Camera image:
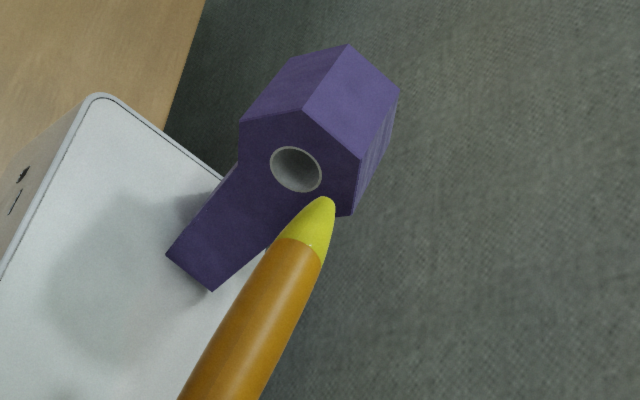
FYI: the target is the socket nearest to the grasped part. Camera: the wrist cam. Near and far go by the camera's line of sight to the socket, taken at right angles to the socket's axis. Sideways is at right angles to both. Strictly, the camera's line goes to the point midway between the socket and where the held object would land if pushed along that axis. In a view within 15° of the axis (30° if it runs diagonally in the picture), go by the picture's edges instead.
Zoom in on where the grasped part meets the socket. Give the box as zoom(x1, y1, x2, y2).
zoom(180, 120, 450, 390)
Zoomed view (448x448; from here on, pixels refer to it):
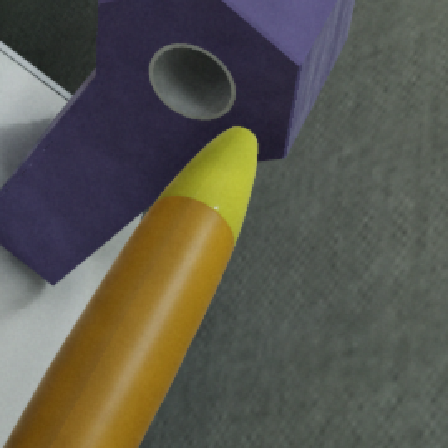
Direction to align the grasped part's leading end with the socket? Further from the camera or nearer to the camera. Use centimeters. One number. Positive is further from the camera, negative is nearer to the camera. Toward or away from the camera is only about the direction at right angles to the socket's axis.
+0.60
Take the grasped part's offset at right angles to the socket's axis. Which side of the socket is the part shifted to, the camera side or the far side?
The camera side, 6.0 mm.
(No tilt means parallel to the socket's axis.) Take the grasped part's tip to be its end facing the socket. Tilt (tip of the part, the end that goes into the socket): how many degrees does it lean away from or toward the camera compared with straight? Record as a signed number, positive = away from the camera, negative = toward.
-5°
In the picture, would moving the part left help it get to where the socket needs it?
Yes
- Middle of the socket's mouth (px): (191,82)
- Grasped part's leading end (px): (242,137)
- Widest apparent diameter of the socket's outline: 84 px
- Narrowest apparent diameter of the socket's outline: 61 px
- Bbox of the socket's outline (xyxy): [153, 47, 231, 116]
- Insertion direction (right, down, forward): [0.35, -0.60, 0.72]
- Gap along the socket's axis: 1.03 cm
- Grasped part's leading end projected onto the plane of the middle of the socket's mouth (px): (269,90)
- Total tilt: 5°
